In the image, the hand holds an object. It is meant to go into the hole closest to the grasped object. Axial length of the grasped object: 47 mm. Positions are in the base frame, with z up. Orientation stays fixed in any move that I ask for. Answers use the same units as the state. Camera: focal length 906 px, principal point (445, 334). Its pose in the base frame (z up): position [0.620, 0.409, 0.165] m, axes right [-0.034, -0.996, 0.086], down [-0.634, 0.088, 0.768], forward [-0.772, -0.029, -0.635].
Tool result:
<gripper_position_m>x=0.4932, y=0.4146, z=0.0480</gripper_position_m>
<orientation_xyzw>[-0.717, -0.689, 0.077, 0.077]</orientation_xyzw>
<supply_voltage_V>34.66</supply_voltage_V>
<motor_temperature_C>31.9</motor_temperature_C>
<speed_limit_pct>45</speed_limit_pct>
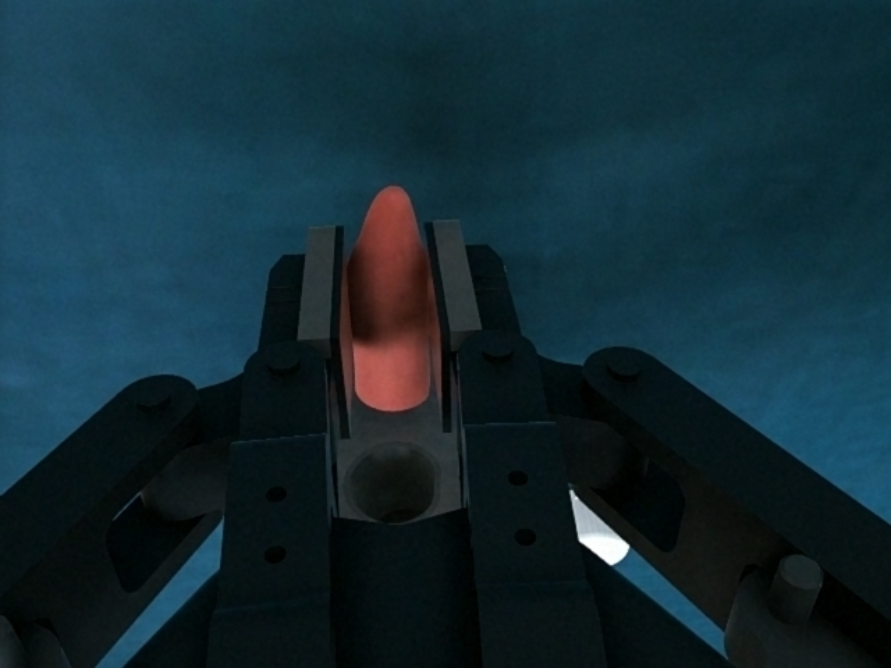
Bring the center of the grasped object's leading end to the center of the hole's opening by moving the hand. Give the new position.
x=0.4741, y=0.4167, z=0.0600
